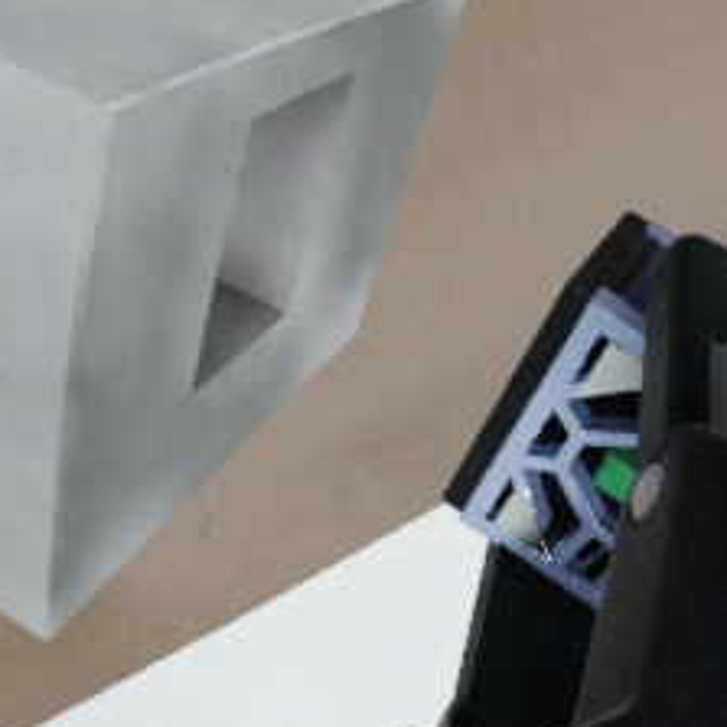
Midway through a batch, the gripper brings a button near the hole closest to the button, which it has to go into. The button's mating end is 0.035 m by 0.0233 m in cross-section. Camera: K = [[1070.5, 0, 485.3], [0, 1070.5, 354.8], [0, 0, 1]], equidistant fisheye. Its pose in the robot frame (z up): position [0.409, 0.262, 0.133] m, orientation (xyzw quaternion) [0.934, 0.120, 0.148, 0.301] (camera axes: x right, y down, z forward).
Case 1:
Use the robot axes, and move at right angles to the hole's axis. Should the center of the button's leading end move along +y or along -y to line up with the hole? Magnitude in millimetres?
+y, 2.0 mm

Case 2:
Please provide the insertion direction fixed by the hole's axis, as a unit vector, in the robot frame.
[-0.84, 0.00, -0.54]

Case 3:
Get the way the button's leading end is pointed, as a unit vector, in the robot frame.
[-0.81, 0.12, -0.58]

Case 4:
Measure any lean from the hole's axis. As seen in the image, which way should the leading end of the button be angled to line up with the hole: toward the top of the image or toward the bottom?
bottom

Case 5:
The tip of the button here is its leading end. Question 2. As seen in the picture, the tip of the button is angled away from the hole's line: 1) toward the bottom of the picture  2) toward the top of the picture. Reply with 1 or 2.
2

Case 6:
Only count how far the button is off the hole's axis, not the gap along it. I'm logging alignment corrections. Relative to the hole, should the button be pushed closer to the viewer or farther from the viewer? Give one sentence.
It should be pushed closer to the viewer.

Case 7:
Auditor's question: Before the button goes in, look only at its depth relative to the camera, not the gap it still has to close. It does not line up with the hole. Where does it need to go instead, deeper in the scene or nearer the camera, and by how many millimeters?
Nearer the camera, 4.0 mm

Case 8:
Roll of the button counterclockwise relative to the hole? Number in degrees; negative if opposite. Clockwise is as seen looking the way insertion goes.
3.6

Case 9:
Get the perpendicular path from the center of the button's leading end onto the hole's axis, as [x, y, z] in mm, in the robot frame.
[-1.9, 2.0, 3.0]

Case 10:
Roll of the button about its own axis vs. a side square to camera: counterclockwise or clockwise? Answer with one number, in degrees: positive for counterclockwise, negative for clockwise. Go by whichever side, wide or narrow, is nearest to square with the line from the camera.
34.9

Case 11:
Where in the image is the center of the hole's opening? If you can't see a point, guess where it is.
(272, 230)

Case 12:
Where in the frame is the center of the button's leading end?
(533, 355)

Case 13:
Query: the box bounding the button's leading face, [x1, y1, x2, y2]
[437, 206, 629, 501]

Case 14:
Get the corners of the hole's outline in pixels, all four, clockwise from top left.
(252, 118), (356, 69), (287, 313), (190, 396)

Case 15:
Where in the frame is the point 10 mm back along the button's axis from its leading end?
(605, 402)

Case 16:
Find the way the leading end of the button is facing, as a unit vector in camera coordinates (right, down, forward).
[-0.83, -0.55, 0.11]

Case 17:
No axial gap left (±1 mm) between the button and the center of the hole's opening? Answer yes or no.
no

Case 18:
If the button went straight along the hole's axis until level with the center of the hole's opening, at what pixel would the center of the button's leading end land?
(282, 234)
